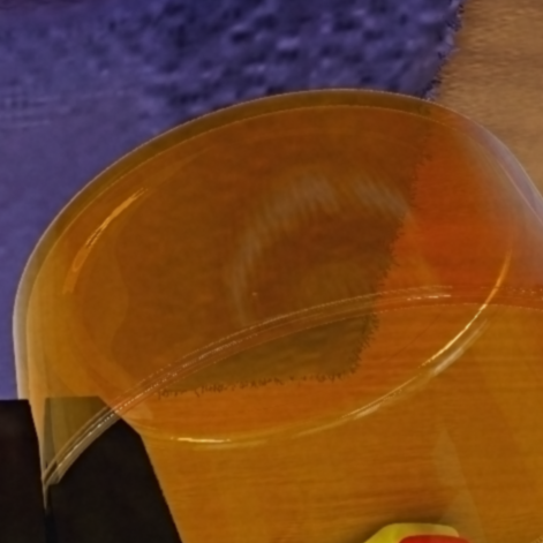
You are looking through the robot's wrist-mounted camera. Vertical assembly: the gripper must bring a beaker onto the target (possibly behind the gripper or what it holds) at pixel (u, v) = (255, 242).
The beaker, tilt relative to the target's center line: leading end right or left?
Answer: Left

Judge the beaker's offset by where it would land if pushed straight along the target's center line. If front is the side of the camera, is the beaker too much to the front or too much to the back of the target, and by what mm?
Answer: Too much to the back, 1.6 mm.

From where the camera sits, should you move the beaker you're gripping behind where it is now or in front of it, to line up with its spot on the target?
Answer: In front

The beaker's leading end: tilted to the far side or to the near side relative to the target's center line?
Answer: Far side
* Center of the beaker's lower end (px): (269, 291)
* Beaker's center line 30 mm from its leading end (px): (323, 452)
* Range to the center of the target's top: 17.1 cm
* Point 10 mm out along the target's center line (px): (270, 292)
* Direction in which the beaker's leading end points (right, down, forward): [-0.15, -0.75, 0.64]
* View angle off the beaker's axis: 51°
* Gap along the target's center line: 8.6 mm
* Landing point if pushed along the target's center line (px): (257, 248)
